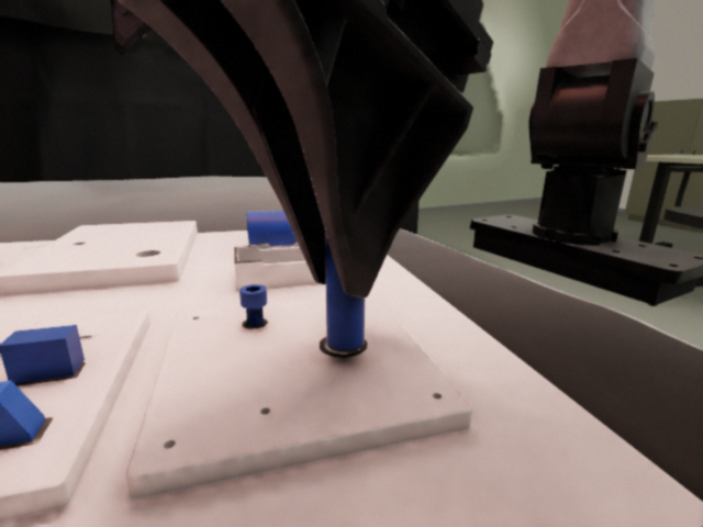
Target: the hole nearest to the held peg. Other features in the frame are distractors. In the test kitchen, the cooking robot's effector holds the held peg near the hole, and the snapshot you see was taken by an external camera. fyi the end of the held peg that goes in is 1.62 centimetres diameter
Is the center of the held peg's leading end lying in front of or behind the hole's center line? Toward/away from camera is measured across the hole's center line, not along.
in front
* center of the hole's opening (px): (343, 344)
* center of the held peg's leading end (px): (345, 343)
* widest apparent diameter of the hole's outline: 38 px
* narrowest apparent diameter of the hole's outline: 19 px
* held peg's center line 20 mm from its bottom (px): (345, 300)
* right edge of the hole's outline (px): (362, 344)
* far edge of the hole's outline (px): (343, 335)
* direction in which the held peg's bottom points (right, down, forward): [0.00, 0.96, 0.29]
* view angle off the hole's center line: 60°
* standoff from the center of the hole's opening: 5 mm
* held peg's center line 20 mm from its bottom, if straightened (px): (345, 300)
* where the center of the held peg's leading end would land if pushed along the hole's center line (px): (345, 353)
